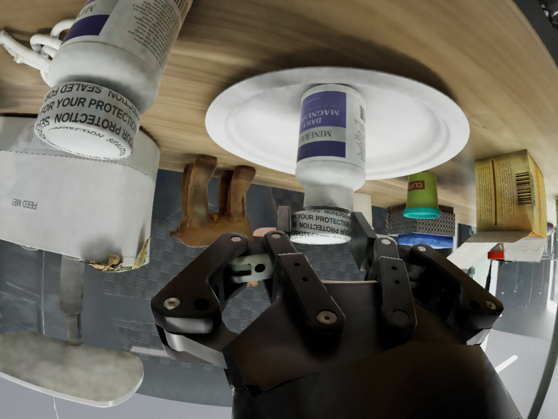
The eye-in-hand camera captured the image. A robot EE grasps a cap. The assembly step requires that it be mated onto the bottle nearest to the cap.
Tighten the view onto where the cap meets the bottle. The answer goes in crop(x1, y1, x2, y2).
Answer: crop(240, 160, 370, 290)
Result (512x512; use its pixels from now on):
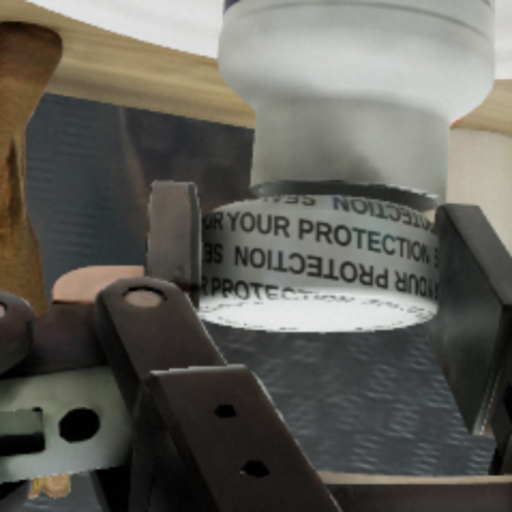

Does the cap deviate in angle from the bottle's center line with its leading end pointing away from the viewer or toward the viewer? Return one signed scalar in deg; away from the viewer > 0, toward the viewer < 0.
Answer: 6
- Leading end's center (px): (315, 223)
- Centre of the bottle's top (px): (348, 198)
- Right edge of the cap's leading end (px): (434, 224)
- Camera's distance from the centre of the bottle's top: 17.2 cm
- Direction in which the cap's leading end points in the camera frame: [0.04, -0.97, 0.25]
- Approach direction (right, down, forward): [0.10, -0.99, 0.14]
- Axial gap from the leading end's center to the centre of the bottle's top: 4.5 mm
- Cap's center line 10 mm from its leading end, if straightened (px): (309, 285)
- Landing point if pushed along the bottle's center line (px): (317, 196)
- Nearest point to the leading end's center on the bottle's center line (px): (345, 225)
